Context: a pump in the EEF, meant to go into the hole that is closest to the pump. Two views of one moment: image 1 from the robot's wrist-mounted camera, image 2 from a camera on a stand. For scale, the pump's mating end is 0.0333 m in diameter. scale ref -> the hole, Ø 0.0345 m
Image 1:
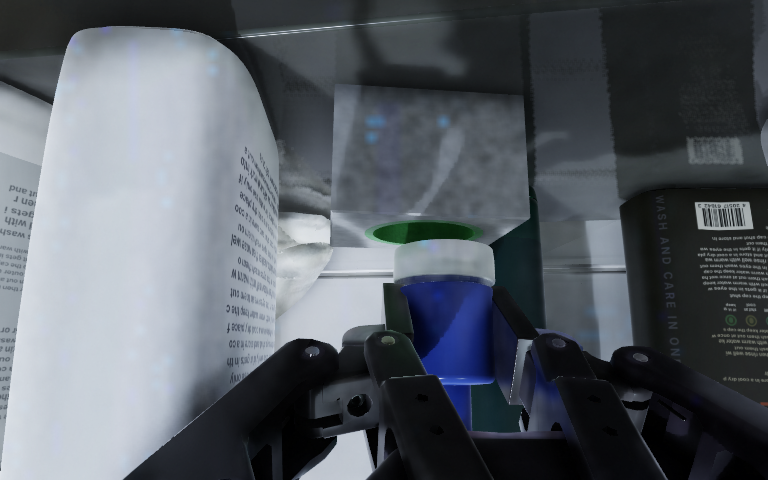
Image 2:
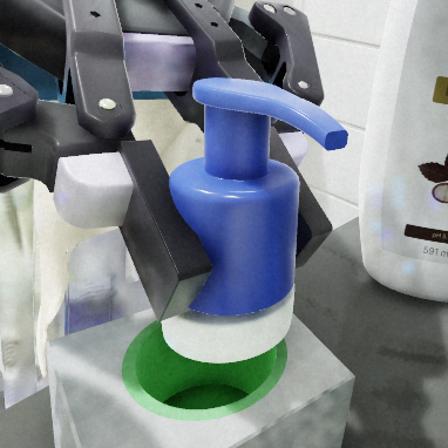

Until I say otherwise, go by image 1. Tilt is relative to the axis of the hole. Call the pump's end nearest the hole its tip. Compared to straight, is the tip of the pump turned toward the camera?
No
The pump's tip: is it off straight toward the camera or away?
Away, by 4°.
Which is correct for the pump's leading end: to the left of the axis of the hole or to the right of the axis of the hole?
Right
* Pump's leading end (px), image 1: (443, 252)
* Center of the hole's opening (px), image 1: (423, 234)
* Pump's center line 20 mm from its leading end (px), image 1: (444, 312)
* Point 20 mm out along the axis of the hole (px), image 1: (423, 293)
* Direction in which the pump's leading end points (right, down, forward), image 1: [0.01, -0.96, 0.28]
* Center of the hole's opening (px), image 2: (209, 352)
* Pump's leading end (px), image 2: (229, 319)
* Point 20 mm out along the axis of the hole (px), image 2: (213, 287)
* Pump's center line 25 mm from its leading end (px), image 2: (231, 234)
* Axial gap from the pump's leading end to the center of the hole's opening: 6.5 mm
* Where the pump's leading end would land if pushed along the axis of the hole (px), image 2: (227, 338)
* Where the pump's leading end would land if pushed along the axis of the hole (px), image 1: (442, 233)
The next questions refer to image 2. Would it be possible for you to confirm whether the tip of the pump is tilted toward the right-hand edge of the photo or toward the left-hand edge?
It is tilted toward the right-hand edge.
